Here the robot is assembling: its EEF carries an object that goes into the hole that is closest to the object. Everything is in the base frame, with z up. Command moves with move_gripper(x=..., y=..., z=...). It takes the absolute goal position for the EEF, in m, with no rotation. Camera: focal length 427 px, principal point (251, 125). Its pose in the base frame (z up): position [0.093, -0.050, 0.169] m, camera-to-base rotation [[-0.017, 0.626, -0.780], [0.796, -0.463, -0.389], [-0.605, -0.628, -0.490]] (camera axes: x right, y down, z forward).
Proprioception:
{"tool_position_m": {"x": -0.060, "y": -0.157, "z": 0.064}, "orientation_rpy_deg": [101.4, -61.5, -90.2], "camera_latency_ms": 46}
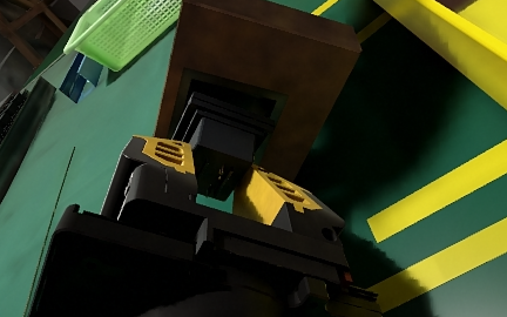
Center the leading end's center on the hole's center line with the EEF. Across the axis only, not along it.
move_gripper(x=-0.060, y=-0.157, z=0.062)
